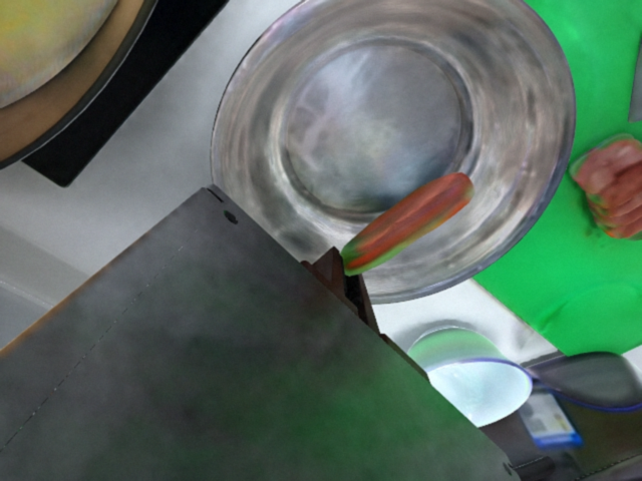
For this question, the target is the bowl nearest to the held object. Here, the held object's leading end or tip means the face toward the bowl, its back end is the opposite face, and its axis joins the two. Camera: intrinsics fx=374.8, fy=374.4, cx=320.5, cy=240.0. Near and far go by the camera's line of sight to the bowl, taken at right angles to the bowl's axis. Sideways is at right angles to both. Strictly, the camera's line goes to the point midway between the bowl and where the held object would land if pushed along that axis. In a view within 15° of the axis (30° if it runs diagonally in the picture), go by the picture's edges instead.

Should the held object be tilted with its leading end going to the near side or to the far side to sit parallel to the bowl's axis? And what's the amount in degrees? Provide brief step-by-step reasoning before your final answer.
Leading end at (391, 209)
20 mm back along its center line: (397, 237)
If it were straight, that would be at (399, 233)
The difference has a component of 2.5 px to the far side
At about 1.68 px/mm, that's 2.5 / 1.68 = 1.5 mm
Its back end leans asin(1.5 / 20) = 4° that way, so its leading end points to the near side
Final answer: 4° to the far side
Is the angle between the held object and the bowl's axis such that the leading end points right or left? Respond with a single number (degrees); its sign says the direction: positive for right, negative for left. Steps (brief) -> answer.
Leading end at (391, 209)
20 mm back along its center line: (397, 237)
If it were straight, that would be at (399, 233)
The difference has a component of 3.5 px left
At about 2.22 px/mm, that's 3.5 / 2.22 = 1.6 mm
Its back end leans asin(1.6 / 20) = 5° that way, so its leading end points right
Final answer: 5
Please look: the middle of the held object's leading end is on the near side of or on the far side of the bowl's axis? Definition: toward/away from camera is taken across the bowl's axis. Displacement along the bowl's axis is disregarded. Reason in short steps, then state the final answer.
Leading end at (391, 209), bowl at (389, 182)
Gap along the axis ≈ 47.7 mm
Pushed straight in, it lands at (375, 166)
Its miss has a component of 19.9 px to the near side
Scale that way ≈ 1.43 px/mm
Offset = 19.9 / 1.43 = 13.9 mm
Final answer: near side
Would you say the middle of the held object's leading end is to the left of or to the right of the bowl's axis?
left
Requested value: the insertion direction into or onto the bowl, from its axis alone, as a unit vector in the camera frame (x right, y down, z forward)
[-0.05, -0.61, 0.79]
